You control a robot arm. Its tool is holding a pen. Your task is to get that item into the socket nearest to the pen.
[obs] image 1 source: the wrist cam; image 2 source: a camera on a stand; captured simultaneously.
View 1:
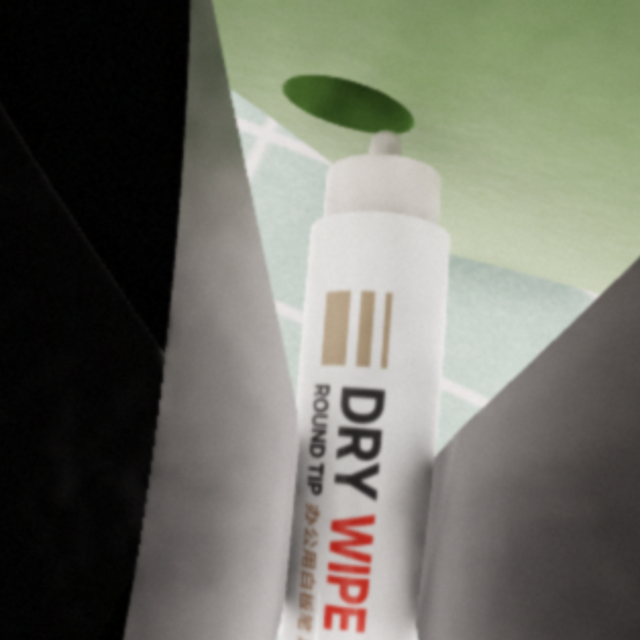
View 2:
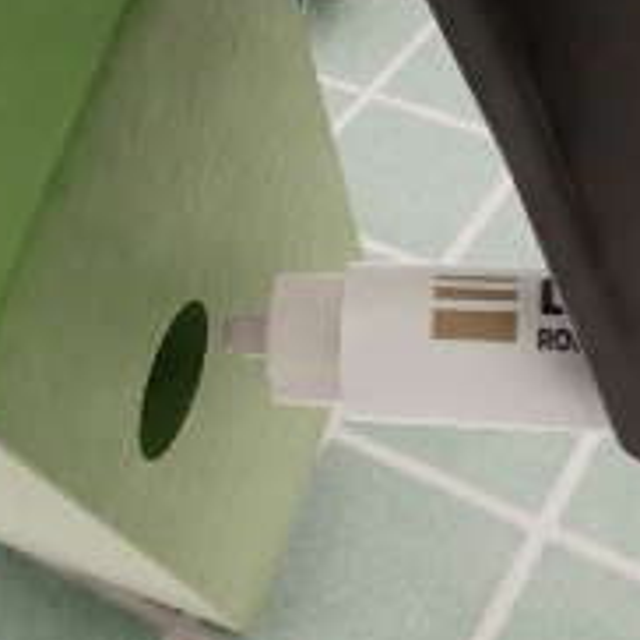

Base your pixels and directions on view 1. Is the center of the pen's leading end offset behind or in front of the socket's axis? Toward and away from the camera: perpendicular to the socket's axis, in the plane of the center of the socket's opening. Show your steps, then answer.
View 1: leading end at (387, 131), socket at (347, 106)
View 2: leading end at (221, 335), socket at (174, 380)
Let g be the gap along the axis, d the offset away from view 1's camera, and s the offset to the right in view 1
s ≈ 5.4 mm
In view 1 it looks 1.5 mm out along the axis: 0.94 g + 0.35 d - 0.01 s = 1.5
In view 2 it looks -5.8 mm across the axis (down is positive): 0.7 d - 0.72 s = -5.8
Solving: g = 2.7 mm, d = -2.7 mm
So: in front
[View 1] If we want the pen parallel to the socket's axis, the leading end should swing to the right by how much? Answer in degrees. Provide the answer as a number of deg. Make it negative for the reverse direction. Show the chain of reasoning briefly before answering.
Leading end at (387, 131)
50 mm back along its center line: (355, 561)
If it were straight, that would be at (267, 530)
The difference has a component of 86.0 px to the right
At about 8.56 px/mm, that's 86.0 / 8.56 = 10.0 mm
Its back end leans asin(10.0 / 50) = 12° that way, so its leading end points to the left
So: 12
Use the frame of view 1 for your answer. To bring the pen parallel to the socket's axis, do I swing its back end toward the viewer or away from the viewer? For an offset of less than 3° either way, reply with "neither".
away
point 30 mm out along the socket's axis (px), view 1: (276, 335)
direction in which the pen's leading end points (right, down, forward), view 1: [0.08, -1.00, -0.06]
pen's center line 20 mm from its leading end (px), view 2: (421, 342)
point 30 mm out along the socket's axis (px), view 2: (466, 473)
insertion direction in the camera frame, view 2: [-0.91, -0.26, 0.33]
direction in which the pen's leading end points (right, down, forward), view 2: [-0.97, -0.02, 0.26]
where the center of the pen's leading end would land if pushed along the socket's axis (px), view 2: (197, 327)
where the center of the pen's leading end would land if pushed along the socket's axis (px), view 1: (393, 112)
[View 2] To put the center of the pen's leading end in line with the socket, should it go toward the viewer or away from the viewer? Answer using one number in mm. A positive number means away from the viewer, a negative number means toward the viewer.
-2.0
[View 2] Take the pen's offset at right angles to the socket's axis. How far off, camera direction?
2.0 mm too far from the camera.
